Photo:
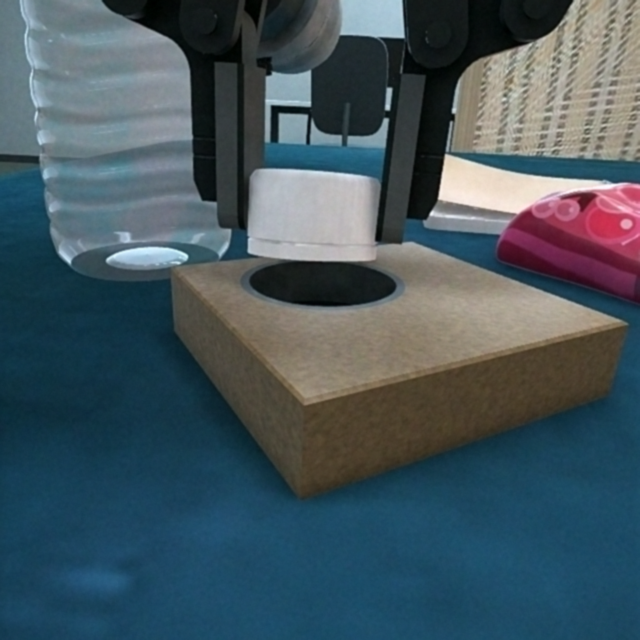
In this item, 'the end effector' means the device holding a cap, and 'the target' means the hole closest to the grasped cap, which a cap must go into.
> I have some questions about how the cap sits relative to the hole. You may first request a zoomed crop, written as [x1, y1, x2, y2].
[150, 70, 470, 390]
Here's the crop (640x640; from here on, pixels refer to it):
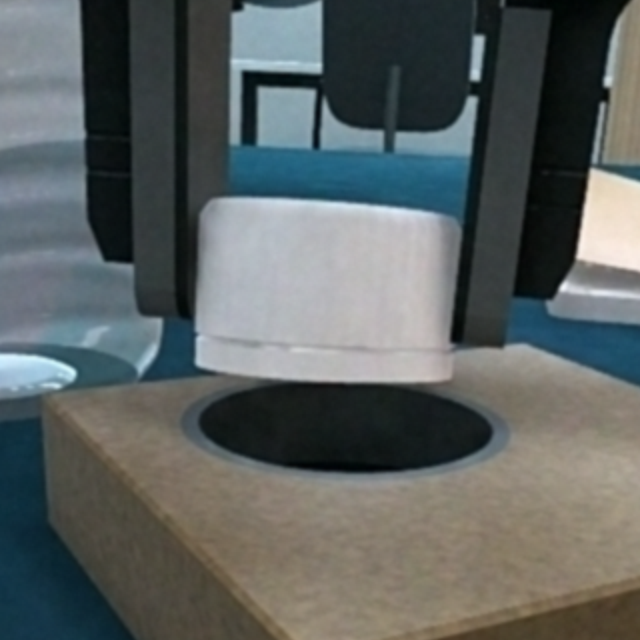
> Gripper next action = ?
Swing the cap's tail end 10° closer to the camera, pivoting on its bottom. Shift the cap 3 mm right. Then guide it straight in.
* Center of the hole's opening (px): (346, 422)
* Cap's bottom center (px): (322, 374)
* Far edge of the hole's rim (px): (346, 381)
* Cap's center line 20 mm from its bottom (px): (334, 211)
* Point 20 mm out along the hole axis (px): (353, 264)
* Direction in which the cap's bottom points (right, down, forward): [-0.08, 0.98, 0.21]
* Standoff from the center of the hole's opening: 6 mm
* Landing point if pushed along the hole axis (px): (321, 419)
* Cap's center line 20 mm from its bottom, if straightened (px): (328, 212)
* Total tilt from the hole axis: 10°
